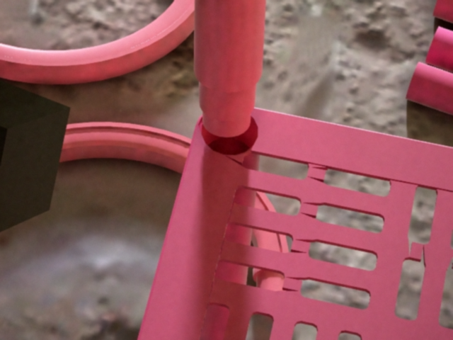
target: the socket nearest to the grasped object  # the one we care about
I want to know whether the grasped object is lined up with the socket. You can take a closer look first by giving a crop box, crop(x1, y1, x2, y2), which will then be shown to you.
crop(90, 0, 350, 260)
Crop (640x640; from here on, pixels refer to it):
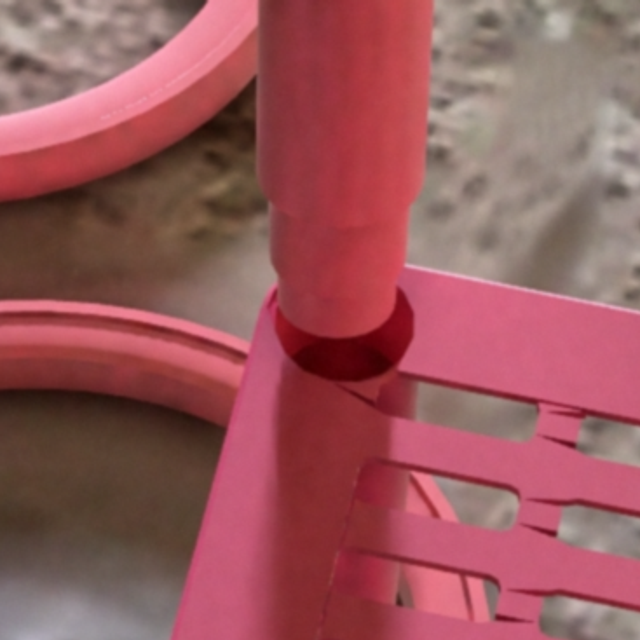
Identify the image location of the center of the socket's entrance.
(344, 323)
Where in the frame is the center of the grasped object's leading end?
(336, 298)
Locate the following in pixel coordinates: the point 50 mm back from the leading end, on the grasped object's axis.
(344, 35)
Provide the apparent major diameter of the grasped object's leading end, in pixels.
119 px
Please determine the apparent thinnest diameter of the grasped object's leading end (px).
79 px
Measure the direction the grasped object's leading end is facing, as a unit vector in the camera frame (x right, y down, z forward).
[-0.02, 0.72, 0.69]
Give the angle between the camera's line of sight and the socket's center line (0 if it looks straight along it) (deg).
32 deg
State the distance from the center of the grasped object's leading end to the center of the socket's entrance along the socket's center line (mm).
5.5 mm
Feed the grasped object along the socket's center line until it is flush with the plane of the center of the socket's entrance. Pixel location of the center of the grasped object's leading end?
(335, 317)
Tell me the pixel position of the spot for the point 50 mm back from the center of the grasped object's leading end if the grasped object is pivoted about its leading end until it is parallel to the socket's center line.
(349, 104)
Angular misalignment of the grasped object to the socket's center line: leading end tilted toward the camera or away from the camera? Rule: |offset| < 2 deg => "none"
toward
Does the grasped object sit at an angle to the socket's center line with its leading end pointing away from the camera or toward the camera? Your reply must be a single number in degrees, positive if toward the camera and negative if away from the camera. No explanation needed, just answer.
16
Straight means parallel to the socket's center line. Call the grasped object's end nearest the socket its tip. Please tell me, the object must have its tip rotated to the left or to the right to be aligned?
To the left.
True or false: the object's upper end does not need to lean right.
false
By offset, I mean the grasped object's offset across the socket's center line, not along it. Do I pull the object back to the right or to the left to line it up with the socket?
right
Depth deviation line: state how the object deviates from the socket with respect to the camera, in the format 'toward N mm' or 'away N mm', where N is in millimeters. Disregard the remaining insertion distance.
away 0.9 mm
